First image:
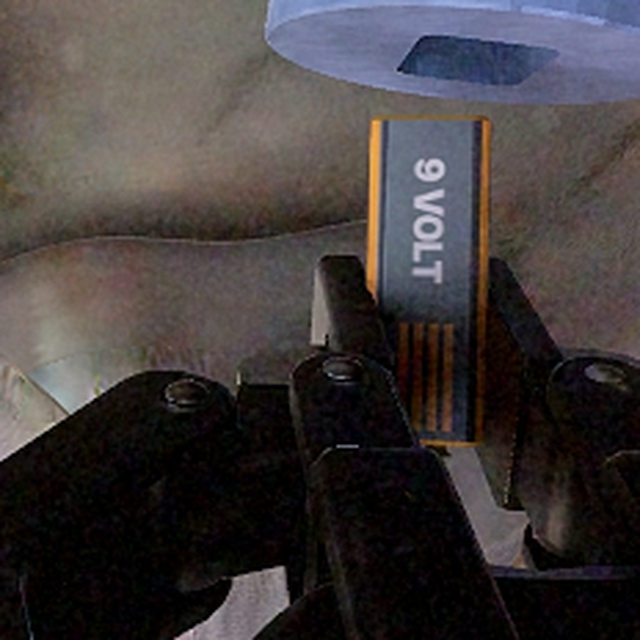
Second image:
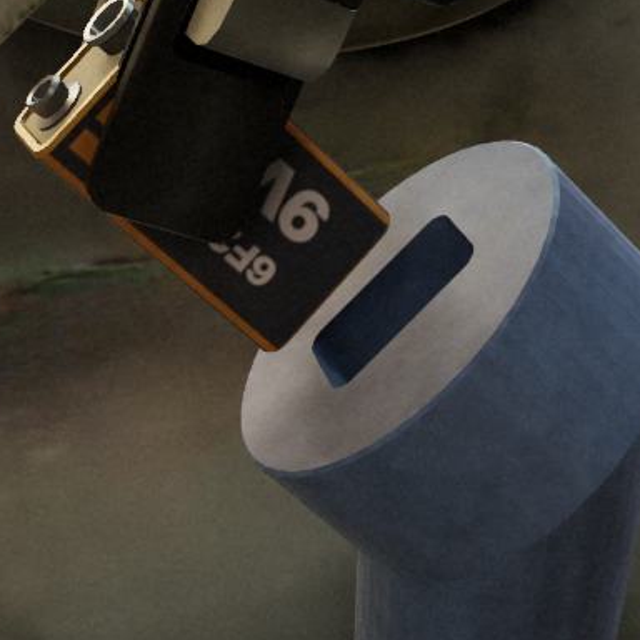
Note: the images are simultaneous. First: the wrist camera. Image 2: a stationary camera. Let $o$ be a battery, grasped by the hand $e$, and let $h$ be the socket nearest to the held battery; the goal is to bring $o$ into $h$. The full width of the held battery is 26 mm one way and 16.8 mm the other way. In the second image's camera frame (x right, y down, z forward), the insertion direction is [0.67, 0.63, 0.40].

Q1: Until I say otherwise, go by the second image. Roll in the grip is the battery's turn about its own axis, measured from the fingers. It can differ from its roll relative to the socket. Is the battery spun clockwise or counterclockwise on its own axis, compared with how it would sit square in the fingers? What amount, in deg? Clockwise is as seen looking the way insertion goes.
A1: Counterclockwise, 8°
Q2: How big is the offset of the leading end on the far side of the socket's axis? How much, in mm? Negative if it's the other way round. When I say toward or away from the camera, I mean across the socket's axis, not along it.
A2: +5.0
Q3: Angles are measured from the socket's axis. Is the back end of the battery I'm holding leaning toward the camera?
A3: Yes.
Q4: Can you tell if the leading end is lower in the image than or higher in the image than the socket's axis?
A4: Lower
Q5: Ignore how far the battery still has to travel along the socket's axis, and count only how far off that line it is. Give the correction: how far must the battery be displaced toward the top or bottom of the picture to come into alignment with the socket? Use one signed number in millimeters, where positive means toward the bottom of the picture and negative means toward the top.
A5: -4.4 mm
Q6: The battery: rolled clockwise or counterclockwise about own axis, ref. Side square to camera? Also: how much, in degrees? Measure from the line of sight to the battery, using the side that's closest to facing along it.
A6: 0°
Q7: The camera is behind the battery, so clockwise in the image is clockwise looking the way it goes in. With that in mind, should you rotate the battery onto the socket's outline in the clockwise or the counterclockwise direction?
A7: Rotate it in the clockwise direction.
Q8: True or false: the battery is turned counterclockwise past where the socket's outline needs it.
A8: True
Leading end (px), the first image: (426, 128)
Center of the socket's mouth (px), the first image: (472, 62)
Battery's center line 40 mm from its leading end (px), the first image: (420, 399)
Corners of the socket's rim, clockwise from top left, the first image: (423, 32), (566, 50), (513, 87), (394, 73)
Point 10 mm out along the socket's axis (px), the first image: (463, 131)
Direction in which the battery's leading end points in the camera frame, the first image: [0.03, -1.00, 0.01]
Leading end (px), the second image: (314, 271)
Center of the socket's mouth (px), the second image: (390, 299)
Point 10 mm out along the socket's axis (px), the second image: (343, 255)
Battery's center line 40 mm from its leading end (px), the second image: (116, 92)
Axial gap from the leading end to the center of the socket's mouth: 9.4 mm
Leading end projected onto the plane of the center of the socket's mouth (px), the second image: (358, 311)
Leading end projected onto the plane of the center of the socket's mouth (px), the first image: (434, 65)
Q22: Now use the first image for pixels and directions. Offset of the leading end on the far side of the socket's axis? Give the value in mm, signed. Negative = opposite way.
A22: +4.1
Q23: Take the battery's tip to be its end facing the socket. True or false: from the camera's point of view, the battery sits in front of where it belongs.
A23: False
